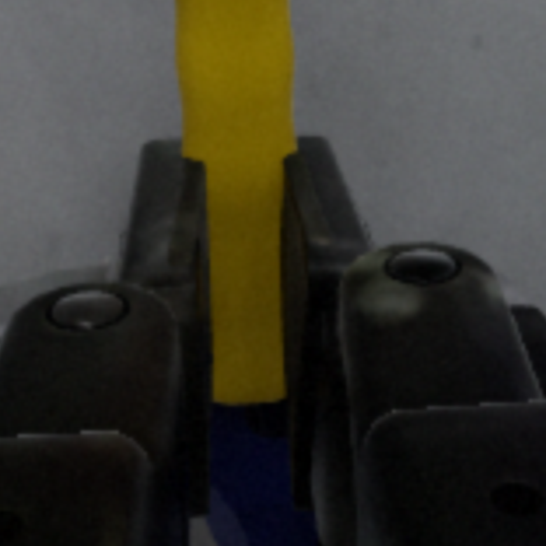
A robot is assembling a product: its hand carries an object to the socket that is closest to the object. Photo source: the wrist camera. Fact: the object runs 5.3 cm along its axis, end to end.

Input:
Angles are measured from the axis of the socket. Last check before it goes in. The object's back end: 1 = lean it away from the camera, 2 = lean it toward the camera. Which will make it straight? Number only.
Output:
2
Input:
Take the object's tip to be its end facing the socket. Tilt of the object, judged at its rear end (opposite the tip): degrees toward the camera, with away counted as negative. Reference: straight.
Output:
-9°
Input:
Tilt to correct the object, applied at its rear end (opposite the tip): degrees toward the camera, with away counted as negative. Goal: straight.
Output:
9°
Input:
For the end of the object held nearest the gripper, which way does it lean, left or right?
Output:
right
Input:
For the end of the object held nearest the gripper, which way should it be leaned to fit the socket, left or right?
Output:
left
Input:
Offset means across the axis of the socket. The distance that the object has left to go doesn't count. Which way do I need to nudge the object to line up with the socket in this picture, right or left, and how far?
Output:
Right, 6.3 mm
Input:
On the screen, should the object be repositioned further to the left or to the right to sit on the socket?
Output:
It should be repositioned further to the right.
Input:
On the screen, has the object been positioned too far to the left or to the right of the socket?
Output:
It has been positioned too far to the left.
